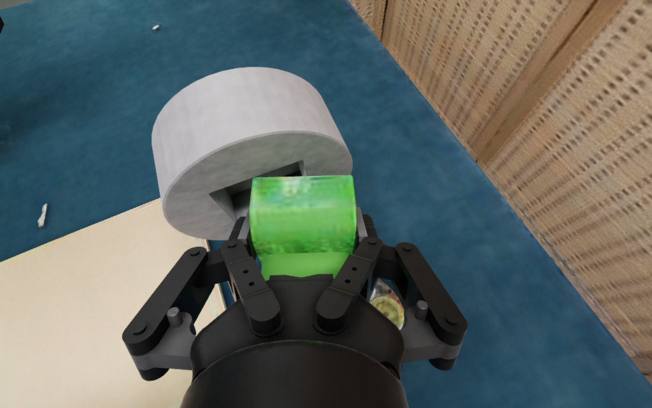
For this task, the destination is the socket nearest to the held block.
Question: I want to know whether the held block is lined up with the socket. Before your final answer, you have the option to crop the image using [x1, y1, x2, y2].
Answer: [140, 98, 450, 408]
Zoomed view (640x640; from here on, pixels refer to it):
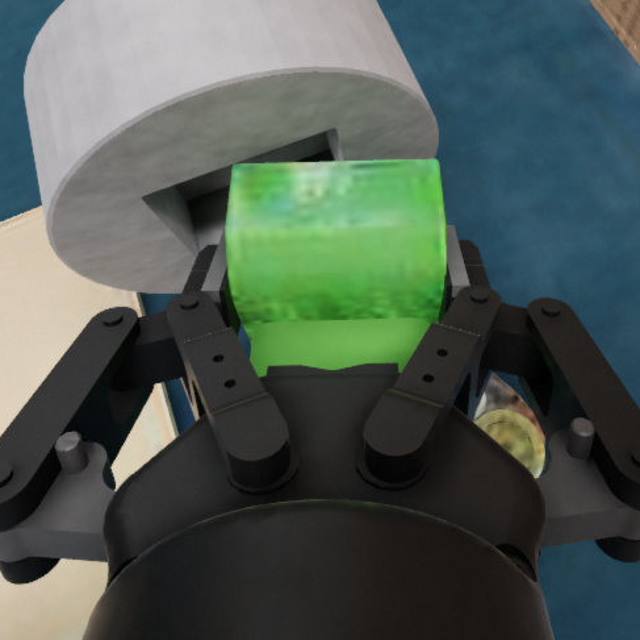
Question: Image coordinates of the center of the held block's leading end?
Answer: (340, 215)
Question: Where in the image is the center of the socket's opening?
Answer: (262, 204)
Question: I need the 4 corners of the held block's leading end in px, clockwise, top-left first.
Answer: (231, 162), (439, 157), (425, 256), (262, 261)
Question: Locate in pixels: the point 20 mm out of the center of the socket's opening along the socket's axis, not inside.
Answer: (279, 253)
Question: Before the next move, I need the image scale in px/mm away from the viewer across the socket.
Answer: 1.4
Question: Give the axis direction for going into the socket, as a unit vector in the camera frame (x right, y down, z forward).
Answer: [-0.36, -0.84, 0.40]
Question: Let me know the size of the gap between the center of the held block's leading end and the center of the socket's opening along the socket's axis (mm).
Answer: 15.6
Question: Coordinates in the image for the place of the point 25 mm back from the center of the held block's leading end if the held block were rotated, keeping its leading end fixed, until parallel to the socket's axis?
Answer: (365, 279)
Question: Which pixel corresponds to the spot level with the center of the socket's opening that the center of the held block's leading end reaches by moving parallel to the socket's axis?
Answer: (325, 177)
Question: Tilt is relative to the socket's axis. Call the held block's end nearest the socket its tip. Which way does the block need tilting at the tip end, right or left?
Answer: Left
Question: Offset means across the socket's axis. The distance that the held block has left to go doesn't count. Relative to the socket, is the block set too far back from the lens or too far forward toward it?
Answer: Too far forward toward the lens, 2.9 mm.
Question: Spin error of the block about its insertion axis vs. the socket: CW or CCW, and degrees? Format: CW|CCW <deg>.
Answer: CW 6
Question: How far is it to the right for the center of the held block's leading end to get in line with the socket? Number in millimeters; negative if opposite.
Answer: -24.0
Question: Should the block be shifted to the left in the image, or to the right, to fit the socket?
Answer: It should be shifted to the left.
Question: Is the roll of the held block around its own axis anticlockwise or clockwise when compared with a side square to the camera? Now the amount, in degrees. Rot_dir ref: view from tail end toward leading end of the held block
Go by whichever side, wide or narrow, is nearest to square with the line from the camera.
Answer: 3° anticlockwise
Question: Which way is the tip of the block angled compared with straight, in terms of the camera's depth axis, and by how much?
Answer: Away from the camera, 9°
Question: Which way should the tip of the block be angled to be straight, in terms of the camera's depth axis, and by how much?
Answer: Toward the camera, 9°
